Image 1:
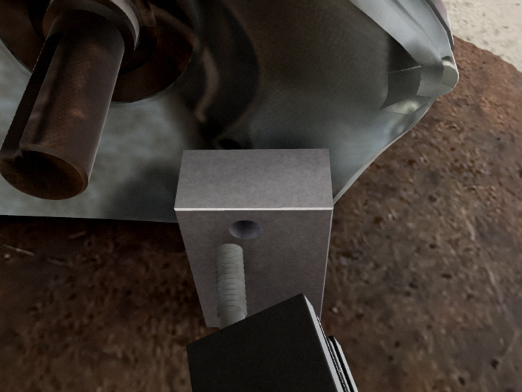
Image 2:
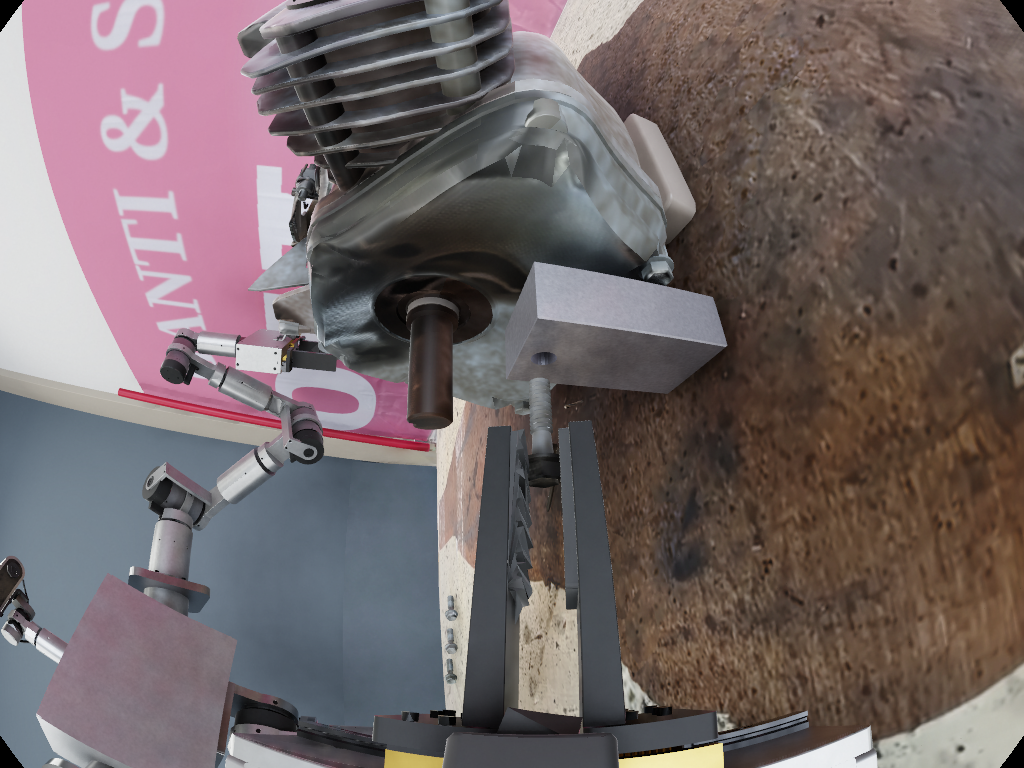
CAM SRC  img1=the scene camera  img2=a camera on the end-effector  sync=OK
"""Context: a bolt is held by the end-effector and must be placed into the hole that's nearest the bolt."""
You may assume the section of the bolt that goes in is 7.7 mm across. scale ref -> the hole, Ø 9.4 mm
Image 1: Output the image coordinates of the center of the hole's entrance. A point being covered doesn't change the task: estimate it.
(245, 230)
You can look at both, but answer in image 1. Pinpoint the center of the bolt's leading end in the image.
(228, 251)
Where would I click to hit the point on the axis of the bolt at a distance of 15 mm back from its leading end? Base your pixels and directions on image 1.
(231, 299)
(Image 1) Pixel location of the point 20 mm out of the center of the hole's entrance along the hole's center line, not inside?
(242, 292)
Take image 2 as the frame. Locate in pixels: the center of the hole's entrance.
(543, 358)
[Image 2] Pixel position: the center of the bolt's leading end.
(539, 383)
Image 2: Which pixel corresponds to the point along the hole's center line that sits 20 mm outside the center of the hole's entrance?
(546, 410)
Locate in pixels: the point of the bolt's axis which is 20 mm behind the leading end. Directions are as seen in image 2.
(541, 434)
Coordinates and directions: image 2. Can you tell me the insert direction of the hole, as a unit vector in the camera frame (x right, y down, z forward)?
[-0.02, -0.90, 0.43]
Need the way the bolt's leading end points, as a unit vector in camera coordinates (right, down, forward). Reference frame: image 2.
[-0.01, -0.85, 0.53]
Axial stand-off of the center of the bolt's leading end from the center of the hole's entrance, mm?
7.9 mm
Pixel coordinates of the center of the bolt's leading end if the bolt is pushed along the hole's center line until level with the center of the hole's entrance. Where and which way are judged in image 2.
(538, 364)
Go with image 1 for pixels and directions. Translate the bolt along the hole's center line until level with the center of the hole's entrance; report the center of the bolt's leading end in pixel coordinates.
(230, 228)
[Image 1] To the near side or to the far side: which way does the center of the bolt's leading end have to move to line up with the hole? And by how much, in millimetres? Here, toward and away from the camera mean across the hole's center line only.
0.3 mm to the far side
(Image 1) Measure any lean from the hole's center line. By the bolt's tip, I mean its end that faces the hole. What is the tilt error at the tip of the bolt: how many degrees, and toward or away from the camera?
2.7° away from the camera
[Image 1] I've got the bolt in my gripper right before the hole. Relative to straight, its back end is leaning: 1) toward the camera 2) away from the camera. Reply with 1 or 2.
1
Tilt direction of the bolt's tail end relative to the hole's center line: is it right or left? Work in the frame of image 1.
right
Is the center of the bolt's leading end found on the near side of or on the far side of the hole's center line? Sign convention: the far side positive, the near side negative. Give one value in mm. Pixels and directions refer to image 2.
3.9
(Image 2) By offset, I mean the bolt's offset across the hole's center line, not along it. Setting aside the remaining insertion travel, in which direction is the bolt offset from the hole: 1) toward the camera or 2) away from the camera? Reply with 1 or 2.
2
